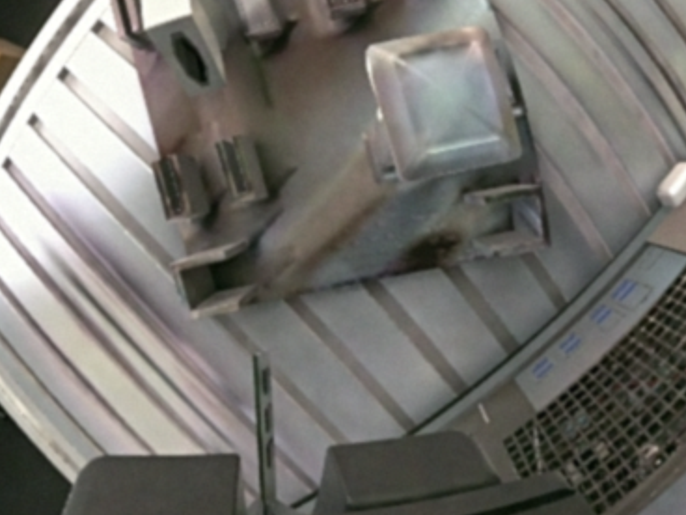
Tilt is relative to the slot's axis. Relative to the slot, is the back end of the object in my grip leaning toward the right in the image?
No

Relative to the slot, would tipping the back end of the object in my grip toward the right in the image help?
Yes

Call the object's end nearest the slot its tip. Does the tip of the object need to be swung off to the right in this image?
No.

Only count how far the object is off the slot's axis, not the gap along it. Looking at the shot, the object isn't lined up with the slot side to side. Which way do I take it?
Left

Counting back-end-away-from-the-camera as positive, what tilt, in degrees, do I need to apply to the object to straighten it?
-3 degrees
